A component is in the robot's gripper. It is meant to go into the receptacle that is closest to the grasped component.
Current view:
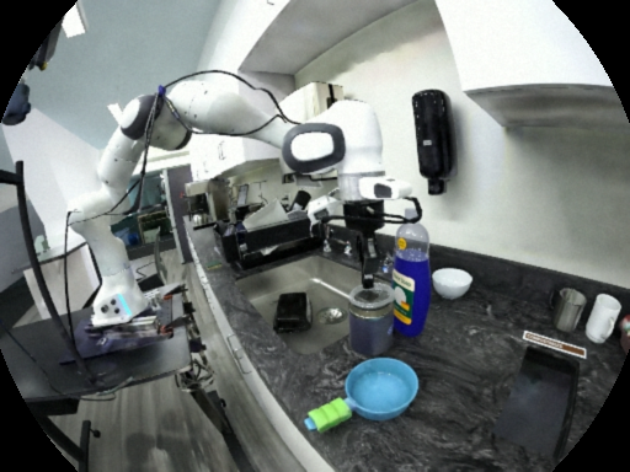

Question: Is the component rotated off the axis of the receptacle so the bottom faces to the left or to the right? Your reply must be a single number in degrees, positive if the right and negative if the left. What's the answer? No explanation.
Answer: 3

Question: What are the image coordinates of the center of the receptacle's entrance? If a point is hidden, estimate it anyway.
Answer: (371, 304)

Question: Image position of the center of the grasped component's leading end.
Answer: (372, 301)

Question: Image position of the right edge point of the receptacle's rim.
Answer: (393, 303)

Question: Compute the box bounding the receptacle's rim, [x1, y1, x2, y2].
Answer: [350, 293, 392, 316]

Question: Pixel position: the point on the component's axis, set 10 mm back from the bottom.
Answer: (372, 296)

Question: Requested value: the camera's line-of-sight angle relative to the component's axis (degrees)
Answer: 59°

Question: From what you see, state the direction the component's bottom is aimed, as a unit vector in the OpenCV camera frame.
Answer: [0.16, 0.96, 0.23]

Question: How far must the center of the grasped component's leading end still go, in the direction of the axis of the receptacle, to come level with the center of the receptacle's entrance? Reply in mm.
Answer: Unclear from this far: roughly 0 to 9 mm. A closer look would help.

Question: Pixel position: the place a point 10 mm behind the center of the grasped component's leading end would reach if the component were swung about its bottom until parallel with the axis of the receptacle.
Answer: (372, 296)

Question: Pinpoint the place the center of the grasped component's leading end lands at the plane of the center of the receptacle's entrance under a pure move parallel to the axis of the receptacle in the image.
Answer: (372, 302)
